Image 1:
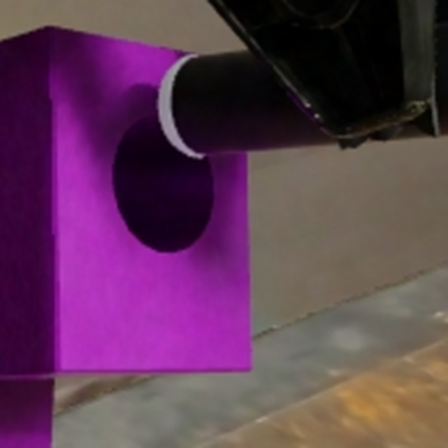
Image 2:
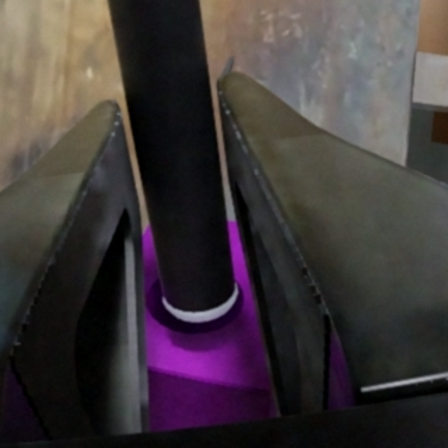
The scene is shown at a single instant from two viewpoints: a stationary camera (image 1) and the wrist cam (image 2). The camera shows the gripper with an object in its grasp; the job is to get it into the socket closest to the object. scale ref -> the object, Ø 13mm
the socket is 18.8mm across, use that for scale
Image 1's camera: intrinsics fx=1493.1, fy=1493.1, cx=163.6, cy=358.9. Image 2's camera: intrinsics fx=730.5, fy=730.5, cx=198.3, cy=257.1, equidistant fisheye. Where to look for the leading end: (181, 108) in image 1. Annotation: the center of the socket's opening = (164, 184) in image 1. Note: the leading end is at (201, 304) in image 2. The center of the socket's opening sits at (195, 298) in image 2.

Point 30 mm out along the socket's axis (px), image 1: (332, 155)
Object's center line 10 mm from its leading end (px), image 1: (241, 101)
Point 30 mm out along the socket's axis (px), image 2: (190, 169)
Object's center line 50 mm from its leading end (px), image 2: (158, 31)
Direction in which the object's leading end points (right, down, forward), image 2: [0.12, 0.80, 0.58]
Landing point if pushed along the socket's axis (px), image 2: (202, 334)
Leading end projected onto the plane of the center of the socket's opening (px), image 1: (141, 116)

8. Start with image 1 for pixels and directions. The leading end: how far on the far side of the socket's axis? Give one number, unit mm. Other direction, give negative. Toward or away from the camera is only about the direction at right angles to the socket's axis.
-1.9

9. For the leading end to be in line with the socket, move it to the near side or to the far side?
Far side

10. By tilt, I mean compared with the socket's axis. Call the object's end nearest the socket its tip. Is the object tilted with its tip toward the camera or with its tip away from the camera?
It's tilted 6.1° with its tip toward the camera.

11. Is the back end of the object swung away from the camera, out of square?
Yes

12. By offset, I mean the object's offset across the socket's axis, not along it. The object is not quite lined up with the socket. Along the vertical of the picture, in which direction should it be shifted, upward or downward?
Downward

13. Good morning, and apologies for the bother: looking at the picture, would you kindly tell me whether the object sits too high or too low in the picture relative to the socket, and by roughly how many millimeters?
Too high, by 9.5 mm

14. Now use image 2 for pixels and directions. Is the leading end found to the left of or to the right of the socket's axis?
Right

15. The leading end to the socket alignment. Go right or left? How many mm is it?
Left, 1.2 mm
